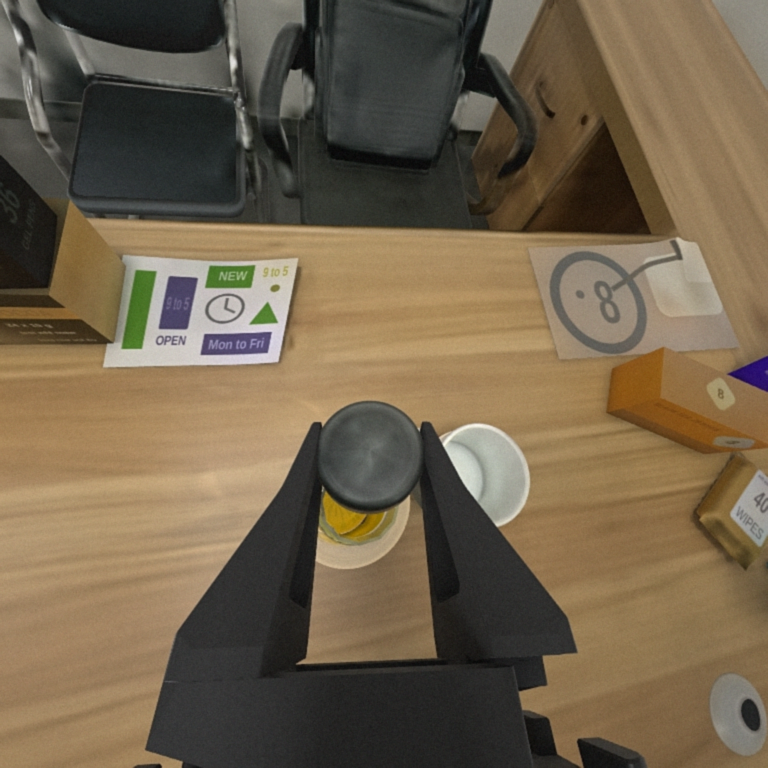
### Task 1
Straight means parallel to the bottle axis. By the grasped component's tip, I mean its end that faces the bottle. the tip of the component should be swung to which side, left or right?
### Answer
left
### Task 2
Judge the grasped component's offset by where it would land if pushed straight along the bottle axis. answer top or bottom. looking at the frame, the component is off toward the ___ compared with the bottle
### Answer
top
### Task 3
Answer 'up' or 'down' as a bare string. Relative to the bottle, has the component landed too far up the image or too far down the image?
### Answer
up
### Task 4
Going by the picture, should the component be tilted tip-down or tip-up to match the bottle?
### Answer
tip-up
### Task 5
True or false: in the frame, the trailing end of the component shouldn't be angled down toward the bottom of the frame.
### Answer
False
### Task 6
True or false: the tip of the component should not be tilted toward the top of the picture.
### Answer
False
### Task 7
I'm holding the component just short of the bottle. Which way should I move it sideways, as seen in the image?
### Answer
Left.
